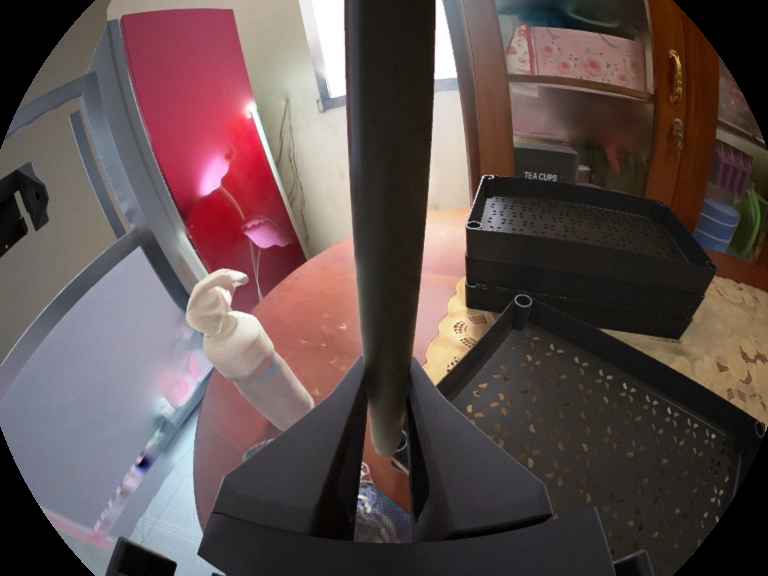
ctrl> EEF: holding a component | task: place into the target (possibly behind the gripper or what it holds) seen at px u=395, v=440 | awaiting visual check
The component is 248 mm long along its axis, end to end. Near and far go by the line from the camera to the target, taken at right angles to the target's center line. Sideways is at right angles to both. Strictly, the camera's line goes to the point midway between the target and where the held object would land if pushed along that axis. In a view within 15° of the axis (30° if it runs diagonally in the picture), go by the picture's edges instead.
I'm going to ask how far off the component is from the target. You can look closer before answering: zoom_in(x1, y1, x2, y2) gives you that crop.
zoom_in(320, 400, 420, 500)
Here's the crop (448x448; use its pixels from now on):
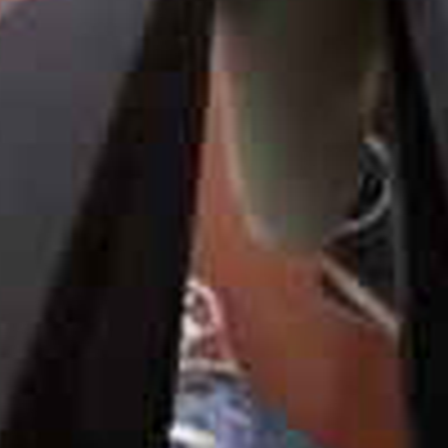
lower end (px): (295, 214)
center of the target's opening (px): (337, 180)
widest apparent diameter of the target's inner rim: 96 px
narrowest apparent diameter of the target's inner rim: 84 px
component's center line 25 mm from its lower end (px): (297, 152)
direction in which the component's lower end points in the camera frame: [0.00, 0.77, 0.63]
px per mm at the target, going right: 6.8
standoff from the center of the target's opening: 7.3 mm
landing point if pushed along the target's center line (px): (304, 229)
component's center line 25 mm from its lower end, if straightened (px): (263, 152)
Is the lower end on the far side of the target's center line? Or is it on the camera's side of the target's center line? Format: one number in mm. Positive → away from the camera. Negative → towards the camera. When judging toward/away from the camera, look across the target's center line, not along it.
-5.2
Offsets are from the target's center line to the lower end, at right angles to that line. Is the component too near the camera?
Yes
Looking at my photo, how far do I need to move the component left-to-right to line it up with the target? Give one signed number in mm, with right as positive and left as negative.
+7.4 mm
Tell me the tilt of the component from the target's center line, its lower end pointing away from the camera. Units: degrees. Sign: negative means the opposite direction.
4
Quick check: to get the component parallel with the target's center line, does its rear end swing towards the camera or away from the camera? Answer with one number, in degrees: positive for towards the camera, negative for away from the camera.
-4
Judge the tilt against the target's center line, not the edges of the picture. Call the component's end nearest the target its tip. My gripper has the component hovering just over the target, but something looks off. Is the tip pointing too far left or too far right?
Too far left.
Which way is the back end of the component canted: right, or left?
It's canted right.
